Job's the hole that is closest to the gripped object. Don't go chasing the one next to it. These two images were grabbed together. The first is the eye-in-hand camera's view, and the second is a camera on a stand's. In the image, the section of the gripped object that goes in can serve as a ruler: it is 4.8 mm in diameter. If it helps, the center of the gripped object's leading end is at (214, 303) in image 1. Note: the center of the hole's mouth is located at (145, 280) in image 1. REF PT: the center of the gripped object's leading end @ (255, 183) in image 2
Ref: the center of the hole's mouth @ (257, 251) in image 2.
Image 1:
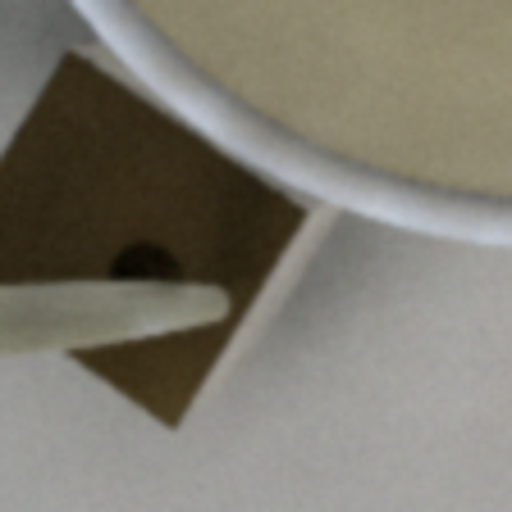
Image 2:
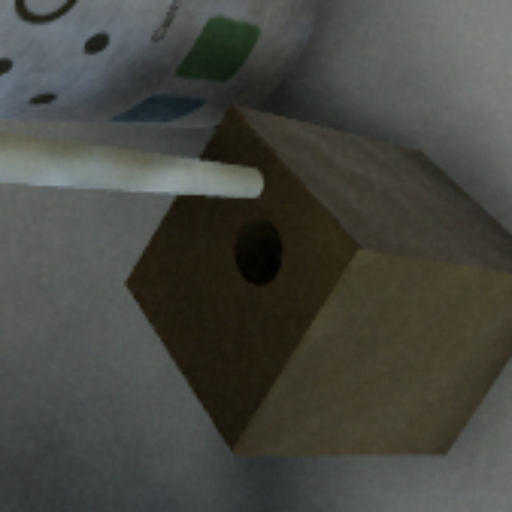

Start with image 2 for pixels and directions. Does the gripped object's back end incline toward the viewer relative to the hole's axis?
no
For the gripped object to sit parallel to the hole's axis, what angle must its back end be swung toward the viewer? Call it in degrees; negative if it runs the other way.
5
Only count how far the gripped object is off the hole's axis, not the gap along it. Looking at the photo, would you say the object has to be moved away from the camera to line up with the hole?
Yes
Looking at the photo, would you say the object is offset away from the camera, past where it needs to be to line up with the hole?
No
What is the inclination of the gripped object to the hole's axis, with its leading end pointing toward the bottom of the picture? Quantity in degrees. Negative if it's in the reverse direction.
-3
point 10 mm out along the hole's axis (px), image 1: (126, 291)
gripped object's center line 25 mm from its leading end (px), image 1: (152, 308)
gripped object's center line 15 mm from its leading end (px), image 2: (157, 172)
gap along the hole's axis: 3.3 mm
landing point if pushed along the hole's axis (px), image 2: (273, 186)
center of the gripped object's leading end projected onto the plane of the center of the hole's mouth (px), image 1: (219, 299)
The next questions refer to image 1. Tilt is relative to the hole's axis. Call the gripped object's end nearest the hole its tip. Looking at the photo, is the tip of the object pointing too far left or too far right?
It's pointing too far right.
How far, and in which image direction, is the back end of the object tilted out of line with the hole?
3° to the left
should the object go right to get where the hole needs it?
no
